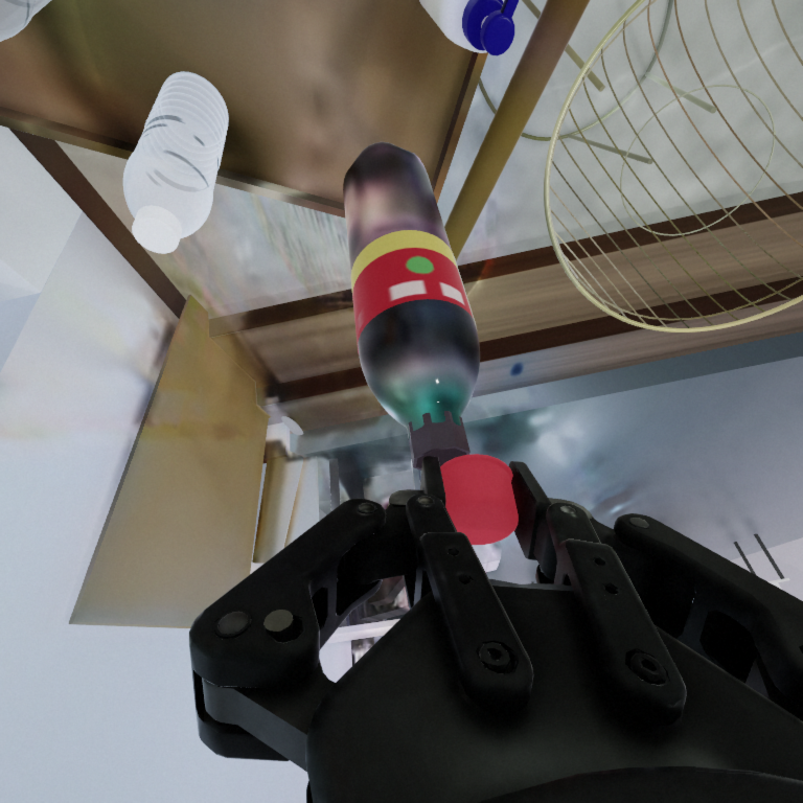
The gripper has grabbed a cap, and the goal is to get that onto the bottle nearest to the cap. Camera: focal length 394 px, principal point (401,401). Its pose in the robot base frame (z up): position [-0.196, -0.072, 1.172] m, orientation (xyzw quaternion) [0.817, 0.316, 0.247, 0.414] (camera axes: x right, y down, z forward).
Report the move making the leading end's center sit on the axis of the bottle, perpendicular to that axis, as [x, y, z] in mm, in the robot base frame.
[-6.1, -9.4, 0.0]
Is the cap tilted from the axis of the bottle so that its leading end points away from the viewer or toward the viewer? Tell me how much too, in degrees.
Away, 20 deg
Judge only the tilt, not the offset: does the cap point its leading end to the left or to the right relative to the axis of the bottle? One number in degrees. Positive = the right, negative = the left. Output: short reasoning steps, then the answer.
Leading end at (473,480)
20 mm back along its center line: (477,522)
If it were straight, that would be at (485,529)
The difference has a component of 6.0 px to the left
At about 2.64 px/mm, that's 6.0 / 2.64 = 2.3 mm
Its rear end leans asin(2.3 / 20) = 7° that way, so its leading end points to the right
So: +7
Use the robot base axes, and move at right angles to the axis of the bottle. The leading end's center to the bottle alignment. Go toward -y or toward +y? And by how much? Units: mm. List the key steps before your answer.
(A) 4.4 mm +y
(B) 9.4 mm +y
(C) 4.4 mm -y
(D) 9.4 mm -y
Move to the right ≈ -11.2 mm, along [0.52, 0.85, 0.00]
Move away from the viewer ≈ -0.2 mm, along [0.85, -0.52, 0.00]
y: -11.2 × 0.85 + -0.2 × -0.52 = -9.4 mm
So: D
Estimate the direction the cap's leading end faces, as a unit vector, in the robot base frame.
[0.35, -0.08, -0.93]
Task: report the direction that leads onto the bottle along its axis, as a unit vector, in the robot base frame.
[0.00, 0.00, -1.00]
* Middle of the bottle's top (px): (440,460)
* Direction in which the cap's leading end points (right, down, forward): [0.05, -0.63, 0.78]
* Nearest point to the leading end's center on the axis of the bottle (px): (446,486)
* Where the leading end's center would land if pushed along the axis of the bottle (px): (466,454)
